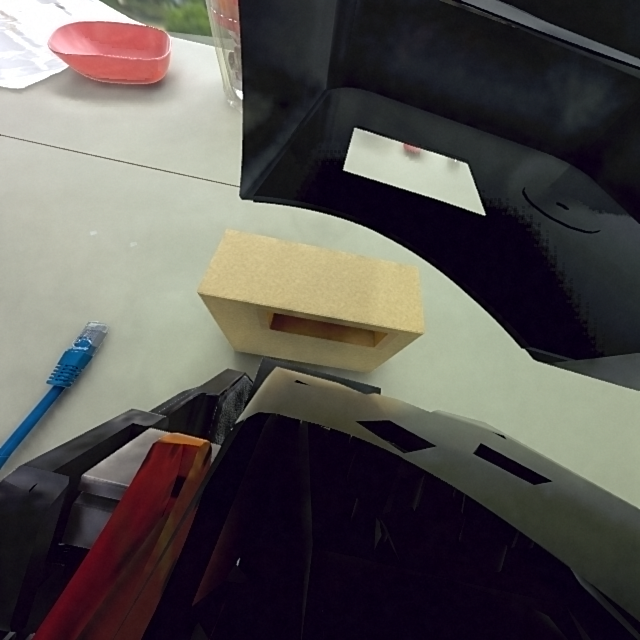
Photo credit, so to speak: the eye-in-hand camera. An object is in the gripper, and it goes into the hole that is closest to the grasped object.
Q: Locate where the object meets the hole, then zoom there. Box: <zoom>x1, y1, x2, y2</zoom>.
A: <zoom>200, 240, 420, 460</zoom>
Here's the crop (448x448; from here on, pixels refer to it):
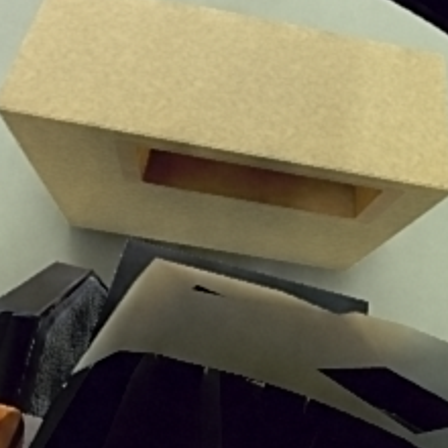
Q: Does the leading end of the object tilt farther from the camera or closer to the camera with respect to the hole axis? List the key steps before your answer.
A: If it were straight, the object would be seen about 76° from end-on
It's seen about 72° from end-on
Its rear end leans 76 - 72 = 4° closer to the camera, so its leading end points farther from the camera
Answer: farther
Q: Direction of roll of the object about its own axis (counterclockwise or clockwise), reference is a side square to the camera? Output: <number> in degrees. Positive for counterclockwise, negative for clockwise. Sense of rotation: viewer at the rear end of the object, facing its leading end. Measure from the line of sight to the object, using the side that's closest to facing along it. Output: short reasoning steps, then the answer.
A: Across its leading end, its midline runs from [128, 251] to [354, 310]
Square to the camera, that would run from [129, 256] to [359, 307]
So it's rolled about 7° clockwise
Answer: -7
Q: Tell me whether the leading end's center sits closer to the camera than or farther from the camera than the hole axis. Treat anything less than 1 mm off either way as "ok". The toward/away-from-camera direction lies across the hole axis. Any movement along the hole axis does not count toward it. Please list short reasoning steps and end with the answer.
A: Leading end at [242, 281], hole at [255, 185]
Gap along the axis ≈ 21.1 mm
Pushed straight in, it lands at [253, 201]
Its miss has a component of 15.3 px farther from the camera
Scale that way ≈ 1.65 px/mm
Offset = 15.3 / 1.65 = 9.3 mm
Answer: farther
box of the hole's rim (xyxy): [136, 145, 384, 219]
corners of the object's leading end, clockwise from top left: [127, 237], [370, 301], [340, 319], [129, 264]
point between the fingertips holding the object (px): [228, 330]
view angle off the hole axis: 65°
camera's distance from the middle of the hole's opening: 11.0 cm
